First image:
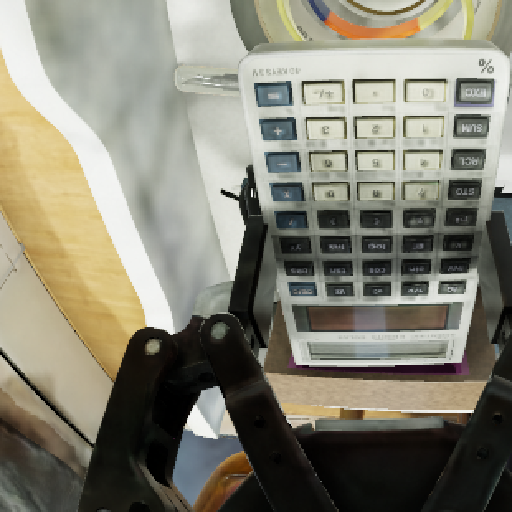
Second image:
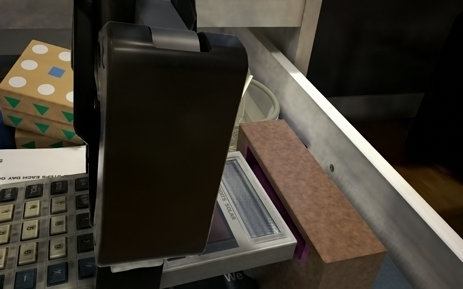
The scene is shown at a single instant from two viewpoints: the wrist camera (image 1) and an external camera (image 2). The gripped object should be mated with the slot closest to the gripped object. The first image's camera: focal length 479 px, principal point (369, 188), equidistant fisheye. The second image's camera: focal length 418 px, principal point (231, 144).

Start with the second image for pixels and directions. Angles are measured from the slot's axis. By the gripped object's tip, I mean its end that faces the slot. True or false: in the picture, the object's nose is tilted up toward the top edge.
True

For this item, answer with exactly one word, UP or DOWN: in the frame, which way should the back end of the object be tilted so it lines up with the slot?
UP

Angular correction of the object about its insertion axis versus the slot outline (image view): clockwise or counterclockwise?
clockwise

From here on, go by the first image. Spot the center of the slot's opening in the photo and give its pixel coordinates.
(378, 360)

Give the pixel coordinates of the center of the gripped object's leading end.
(378, 355)

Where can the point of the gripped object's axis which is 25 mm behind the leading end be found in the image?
(378, 319)

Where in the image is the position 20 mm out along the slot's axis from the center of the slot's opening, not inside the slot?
(379, 334)

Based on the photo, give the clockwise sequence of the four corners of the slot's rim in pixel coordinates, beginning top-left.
(300, 344), (459, 349), (461, 373), (295, 367)

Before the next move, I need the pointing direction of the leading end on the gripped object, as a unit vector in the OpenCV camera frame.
[0.02, 0.81, 0.58]

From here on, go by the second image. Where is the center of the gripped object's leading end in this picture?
(263, 198)

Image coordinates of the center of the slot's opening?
(270, 197)

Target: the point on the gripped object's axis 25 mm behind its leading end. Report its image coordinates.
(213, 207)

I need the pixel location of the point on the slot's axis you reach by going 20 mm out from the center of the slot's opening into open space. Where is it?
(231, 202)

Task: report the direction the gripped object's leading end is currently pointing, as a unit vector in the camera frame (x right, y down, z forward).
[0.95, -0.13, 0.30]

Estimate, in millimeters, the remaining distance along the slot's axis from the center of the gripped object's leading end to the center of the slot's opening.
3.7 mm

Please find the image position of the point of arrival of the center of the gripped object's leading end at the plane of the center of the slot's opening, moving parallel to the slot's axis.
(270, 197)

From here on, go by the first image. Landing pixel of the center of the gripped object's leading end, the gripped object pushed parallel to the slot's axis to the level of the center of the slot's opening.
(378, 359)

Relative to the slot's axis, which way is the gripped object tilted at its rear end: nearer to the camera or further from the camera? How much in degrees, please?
1.8° further
